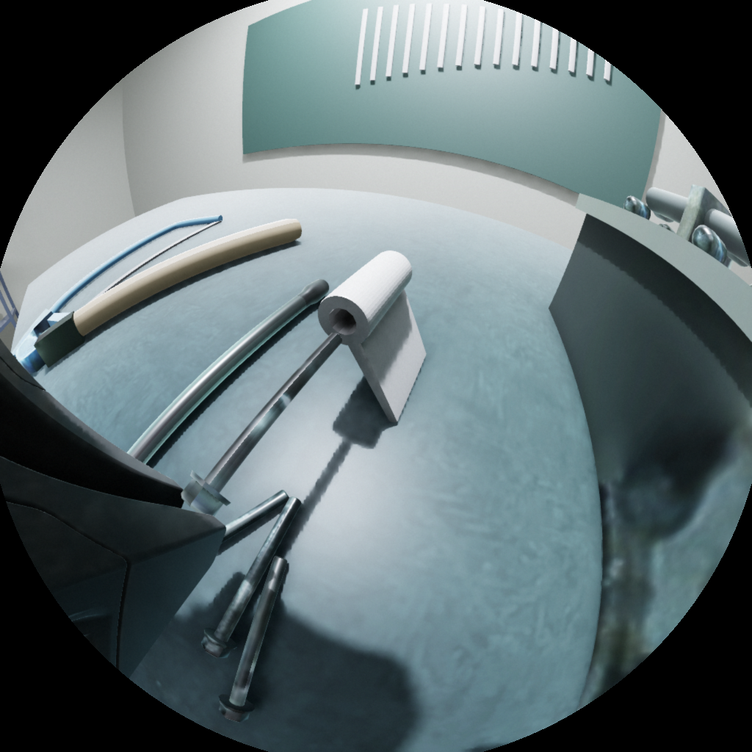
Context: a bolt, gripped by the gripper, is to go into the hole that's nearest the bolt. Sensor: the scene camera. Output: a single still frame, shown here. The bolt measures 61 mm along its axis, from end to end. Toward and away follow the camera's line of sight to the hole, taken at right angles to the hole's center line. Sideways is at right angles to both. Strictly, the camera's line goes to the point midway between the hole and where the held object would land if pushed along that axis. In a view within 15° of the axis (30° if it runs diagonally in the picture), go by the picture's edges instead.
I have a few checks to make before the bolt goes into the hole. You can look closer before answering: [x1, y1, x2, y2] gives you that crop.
[250, 280, 380, 410]
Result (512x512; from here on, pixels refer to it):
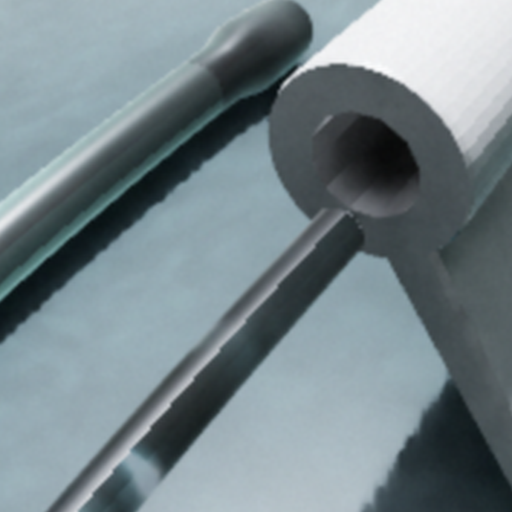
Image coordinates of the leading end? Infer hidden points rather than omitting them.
(344,227)
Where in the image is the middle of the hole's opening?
(364,166)
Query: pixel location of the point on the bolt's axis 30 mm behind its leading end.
(100,501)
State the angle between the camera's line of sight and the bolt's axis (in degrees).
47.9°
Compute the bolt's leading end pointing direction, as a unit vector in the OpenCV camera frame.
[0.41, -0.64, 0.65]
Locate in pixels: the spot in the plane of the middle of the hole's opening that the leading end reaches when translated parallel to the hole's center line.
(368,199)
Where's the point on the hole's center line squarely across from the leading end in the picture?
(339,193)
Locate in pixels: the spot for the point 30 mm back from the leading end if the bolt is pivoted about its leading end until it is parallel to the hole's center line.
(112,506)
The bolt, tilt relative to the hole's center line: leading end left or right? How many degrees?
right, 1.4°
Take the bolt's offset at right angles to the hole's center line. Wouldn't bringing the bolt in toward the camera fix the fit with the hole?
Yes
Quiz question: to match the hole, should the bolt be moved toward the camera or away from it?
Toward it
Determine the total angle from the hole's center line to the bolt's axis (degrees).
1.8°
